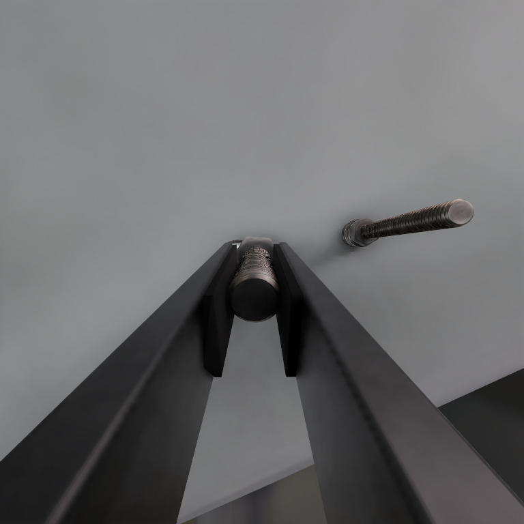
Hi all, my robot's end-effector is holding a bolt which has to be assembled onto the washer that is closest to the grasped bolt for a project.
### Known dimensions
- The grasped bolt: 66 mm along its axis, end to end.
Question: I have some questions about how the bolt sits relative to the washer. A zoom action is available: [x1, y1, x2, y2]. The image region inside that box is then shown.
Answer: [180, 190, 350, 360]
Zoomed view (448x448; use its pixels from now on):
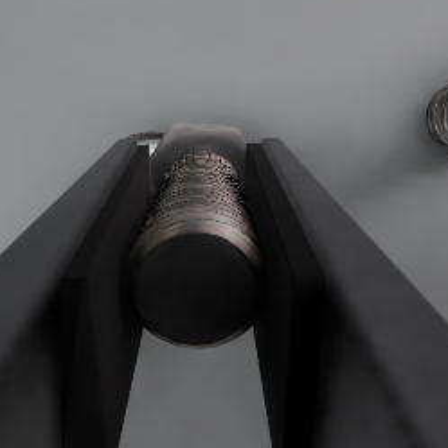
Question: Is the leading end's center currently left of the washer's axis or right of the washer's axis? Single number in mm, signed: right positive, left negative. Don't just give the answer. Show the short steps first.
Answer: Leading end at (201, 178), washer at (151, 195)
Gap along the axis ≈ 3.8 mm
Pushed straight on, it lands at (202, 178)
Its miss has a component of 51.7 px right
Scale that way ≈ 3.53 px/mm
Offset = 51.7 / 3.53 = 14.6 mm
=> +14.6
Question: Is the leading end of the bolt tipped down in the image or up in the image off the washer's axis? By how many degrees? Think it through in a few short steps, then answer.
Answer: Leading end at (201, 178)
50 mm back along its center line: (198, 244)
If it were straight, that would be at (175, 188)
The difference has a component of 56.6 px down in the image
At about 6.22 px/mm, that's 56.6 / 6.22 = 9.1 mm
Its rear end leans asin(9.1 / 50) = 10° that way, so its leading end points up in the image
=> Up, 10°
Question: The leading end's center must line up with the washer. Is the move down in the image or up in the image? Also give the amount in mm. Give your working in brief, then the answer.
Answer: Leading end at (201, 178), washer at (151, 195)
Gap along the axis ≈ 3.8 mm
Pushed straight on, it lands at (202, 178)
Its miss has a component of 18.0 px up in the image
Scale that way ≈ 3.53 px/mm
Offset = 18.0 / 3.53 = 5.1 mm
=> Down, 5.1 mm
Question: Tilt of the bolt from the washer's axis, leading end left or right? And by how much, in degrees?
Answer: Left, 4°
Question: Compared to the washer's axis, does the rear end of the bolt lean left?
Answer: No
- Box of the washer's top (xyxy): [88, 131, 216, 259]
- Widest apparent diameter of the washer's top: 129 px
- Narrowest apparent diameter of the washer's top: 125 px
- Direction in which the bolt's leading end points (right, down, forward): [-0.02, -0.24, 0.97]
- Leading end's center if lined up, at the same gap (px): (148, 196)
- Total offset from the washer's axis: 15.5 mm
